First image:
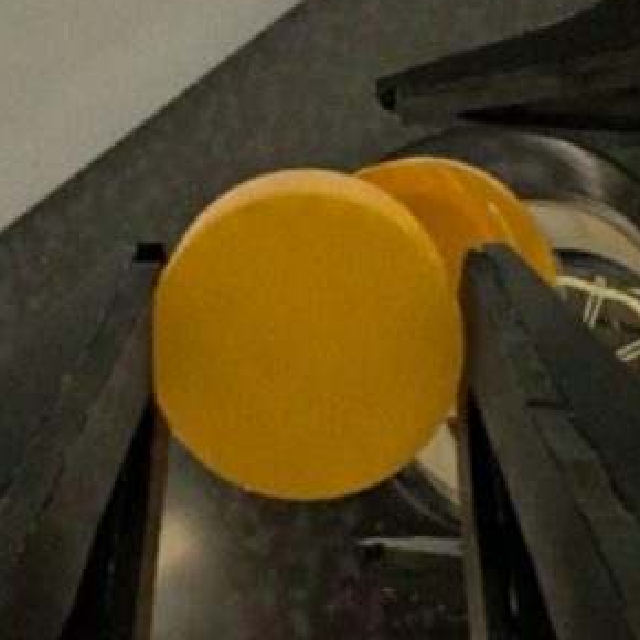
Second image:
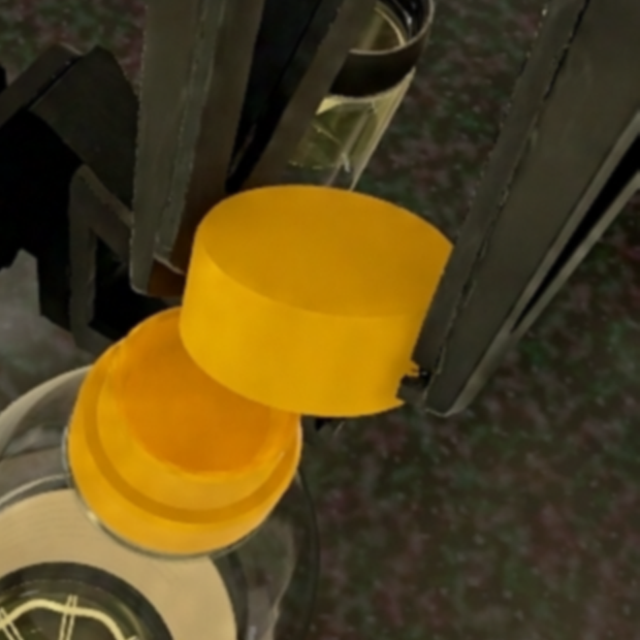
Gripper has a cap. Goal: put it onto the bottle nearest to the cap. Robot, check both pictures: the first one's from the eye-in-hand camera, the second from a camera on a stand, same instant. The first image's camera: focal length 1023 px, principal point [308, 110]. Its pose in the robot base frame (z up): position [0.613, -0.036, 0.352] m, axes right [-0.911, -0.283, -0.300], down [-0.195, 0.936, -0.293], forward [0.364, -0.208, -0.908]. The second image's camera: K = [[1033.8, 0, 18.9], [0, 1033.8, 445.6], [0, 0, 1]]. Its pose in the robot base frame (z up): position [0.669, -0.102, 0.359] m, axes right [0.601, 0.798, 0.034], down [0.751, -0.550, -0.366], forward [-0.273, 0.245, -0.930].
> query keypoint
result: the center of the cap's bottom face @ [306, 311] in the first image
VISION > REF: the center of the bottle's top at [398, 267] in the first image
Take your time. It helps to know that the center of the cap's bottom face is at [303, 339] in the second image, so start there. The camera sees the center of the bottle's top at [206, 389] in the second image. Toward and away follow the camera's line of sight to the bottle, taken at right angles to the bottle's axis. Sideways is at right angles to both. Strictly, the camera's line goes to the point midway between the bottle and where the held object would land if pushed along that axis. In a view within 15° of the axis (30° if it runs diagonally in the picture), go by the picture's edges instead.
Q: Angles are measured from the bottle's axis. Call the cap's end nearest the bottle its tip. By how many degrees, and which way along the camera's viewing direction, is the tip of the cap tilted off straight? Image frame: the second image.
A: 24° toward the camera
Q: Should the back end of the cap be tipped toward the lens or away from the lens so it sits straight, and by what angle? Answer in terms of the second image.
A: Toward the lens, 24°
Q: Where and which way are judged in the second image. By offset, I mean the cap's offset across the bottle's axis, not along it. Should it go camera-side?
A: Yes.
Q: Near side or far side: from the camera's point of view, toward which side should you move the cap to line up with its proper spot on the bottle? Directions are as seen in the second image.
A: Near side
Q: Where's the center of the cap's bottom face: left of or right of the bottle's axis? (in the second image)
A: right
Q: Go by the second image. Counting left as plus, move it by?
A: 7.3 mm
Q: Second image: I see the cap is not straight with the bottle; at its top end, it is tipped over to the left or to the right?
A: It is tipped to the left.
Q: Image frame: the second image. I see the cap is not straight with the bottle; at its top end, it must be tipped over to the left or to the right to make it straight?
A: It must be tipped to the right.
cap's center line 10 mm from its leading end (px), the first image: [304, 340]
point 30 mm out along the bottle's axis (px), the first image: [320, 213]
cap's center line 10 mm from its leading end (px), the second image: [323, 264]
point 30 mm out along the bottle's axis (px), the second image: [266, 264]
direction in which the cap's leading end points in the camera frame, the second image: [-0.03, 0.75, 0.66]
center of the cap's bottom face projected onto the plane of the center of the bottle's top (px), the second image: [275, 383]
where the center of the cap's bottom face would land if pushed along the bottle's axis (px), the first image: [340, 324]
